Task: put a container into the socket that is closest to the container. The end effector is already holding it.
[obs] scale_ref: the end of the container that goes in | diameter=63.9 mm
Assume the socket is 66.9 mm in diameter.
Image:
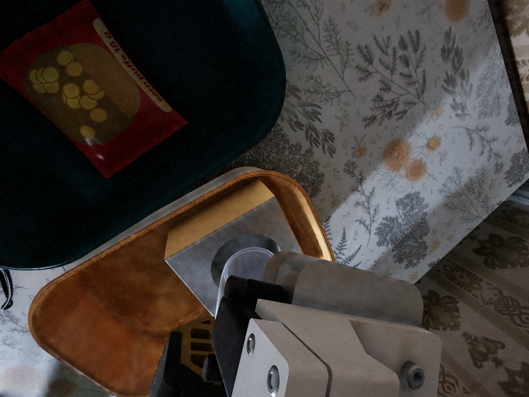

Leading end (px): [251, 269]
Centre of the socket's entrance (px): [247, 266]
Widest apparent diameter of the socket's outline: 74 px
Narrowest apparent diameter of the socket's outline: 59 px
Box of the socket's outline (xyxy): [210, 233, 282, 295]
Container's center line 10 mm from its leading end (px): [253, 276]
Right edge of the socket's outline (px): [281, 252]
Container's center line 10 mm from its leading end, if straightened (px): [253, 276]
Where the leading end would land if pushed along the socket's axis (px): [249, 265]
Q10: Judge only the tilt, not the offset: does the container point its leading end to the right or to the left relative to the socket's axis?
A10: Right
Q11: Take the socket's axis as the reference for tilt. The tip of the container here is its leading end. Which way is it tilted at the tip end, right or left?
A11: right
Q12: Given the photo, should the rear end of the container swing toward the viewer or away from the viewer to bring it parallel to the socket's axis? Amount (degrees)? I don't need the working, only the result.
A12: 3° toward
